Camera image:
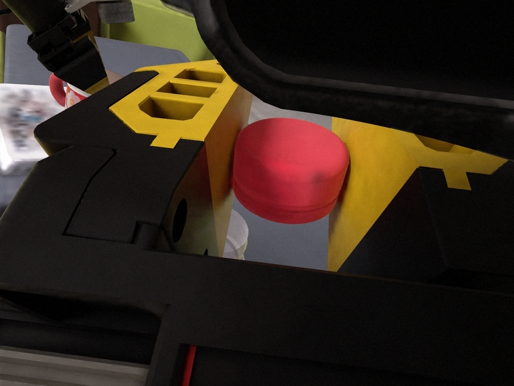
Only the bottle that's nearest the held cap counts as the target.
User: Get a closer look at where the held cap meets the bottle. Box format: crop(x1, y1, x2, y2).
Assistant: crop(130, 80, 420, 370)
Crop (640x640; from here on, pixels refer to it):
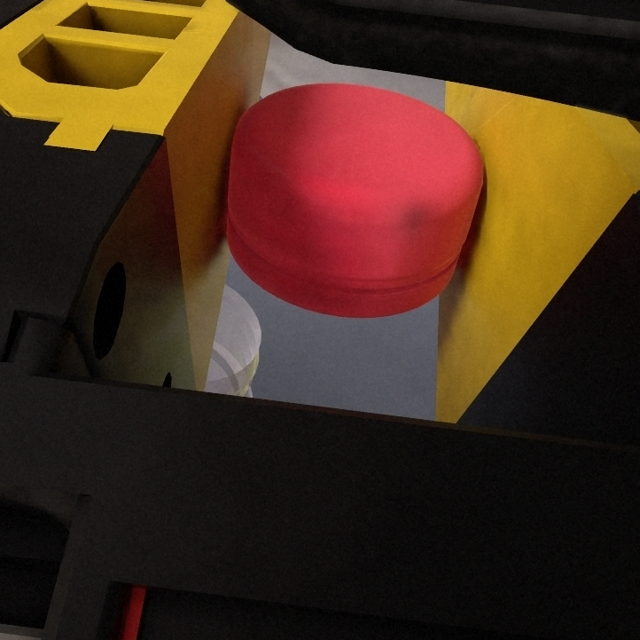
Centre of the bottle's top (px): (179,333)
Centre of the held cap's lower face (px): (340,240)
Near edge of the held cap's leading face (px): (326,316)
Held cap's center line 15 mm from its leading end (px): (358,144)
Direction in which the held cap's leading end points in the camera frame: [-0.09, 0.79, 0.61]
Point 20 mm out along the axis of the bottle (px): (206,239)
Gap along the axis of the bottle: 30.9 mm
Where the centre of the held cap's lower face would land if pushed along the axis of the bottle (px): (276,391)
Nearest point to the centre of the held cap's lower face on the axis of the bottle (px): (223,178)

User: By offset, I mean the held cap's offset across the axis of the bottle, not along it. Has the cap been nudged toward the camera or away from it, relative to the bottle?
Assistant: Toward it

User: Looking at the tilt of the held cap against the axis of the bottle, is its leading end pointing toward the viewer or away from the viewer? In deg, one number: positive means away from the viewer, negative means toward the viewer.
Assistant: 4
